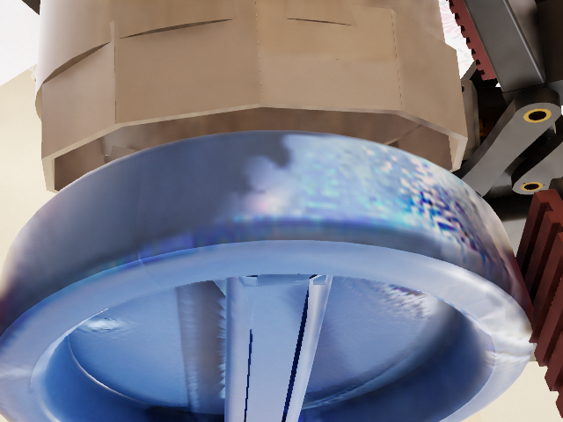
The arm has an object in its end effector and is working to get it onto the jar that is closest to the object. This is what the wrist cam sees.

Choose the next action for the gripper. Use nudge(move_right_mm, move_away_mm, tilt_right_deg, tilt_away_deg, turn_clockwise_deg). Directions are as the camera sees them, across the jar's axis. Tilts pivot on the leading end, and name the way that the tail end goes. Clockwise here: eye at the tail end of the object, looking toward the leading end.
nudge(0.4, 0.7, 0, 27, 0)

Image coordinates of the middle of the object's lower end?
[262, 301]

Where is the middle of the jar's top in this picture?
[256, 179]

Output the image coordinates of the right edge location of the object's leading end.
[499, 284]

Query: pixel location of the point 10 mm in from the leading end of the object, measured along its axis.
[265, 352]

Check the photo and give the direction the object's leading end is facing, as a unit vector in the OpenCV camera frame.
[-0.08, -0.78, 0.62]

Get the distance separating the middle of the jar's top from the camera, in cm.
11.9 cm

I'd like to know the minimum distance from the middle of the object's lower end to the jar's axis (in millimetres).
1
